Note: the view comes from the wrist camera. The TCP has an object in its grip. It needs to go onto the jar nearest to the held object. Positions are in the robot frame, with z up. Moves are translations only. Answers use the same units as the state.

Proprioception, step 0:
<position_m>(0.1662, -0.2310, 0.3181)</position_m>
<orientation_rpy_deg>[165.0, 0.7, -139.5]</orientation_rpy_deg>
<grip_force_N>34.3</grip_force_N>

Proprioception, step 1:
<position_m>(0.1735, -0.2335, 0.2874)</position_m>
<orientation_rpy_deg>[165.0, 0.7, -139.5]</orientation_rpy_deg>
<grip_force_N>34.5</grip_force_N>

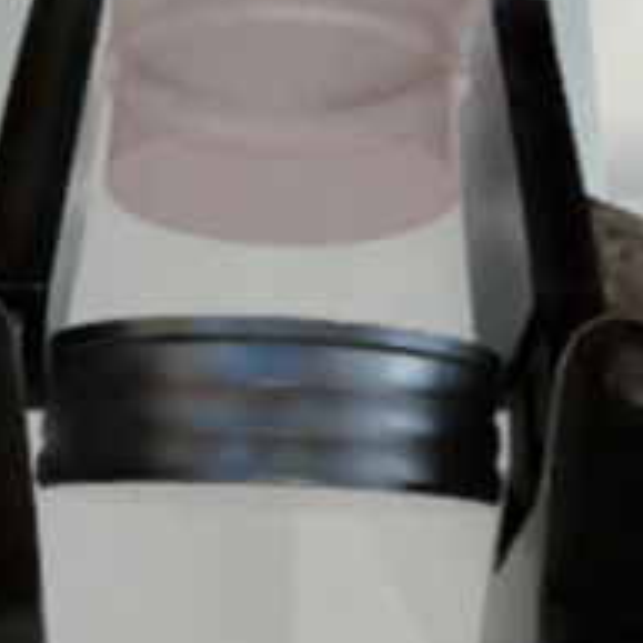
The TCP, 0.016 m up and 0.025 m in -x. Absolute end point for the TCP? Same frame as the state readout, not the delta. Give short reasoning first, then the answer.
Now at (0.1735, -0.2335, 0.2874)
Move by (-0.0250, 0.0000, 0.0160)
x: 0.1735 - 0.0250 = 0.1485
y: -0.2335 + 0.0000 = -0.2335
z: 0.2874 + 0.0160 = 0.3034
Answer: (0.1485, -0.2335, 0.3034)
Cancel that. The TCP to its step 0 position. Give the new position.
(0.1662, -0.2310, 0.3181)
